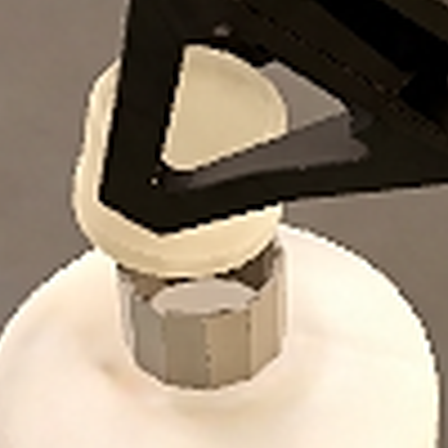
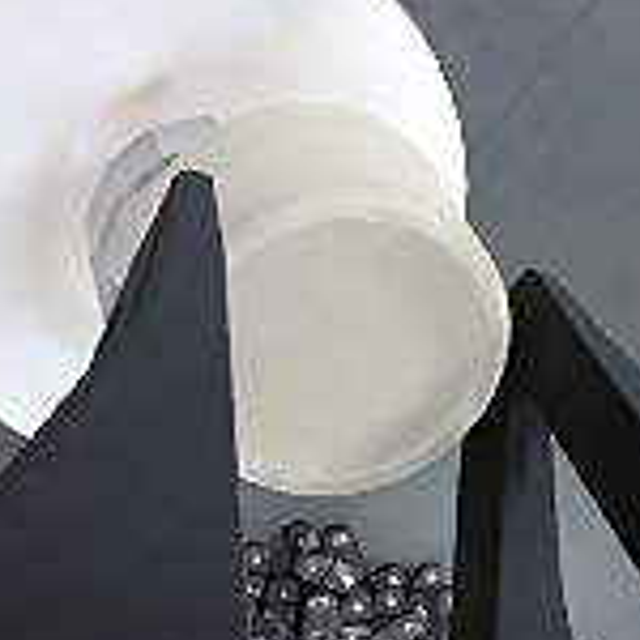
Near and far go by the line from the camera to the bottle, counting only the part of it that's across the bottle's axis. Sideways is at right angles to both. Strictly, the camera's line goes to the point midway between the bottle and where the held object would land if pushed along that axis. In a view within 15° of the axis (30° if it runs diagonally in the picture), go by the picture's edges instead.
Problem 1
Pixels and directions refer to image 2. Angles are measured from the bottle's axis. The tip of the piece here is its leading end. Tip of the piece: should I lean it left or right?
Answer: Left.

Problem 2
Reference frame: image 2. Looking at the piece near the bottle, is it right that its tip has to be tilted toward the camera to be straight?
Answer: No

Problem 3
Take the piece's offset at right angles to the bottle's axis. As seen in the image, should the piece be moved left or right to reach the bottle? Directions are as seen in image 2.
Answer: Left
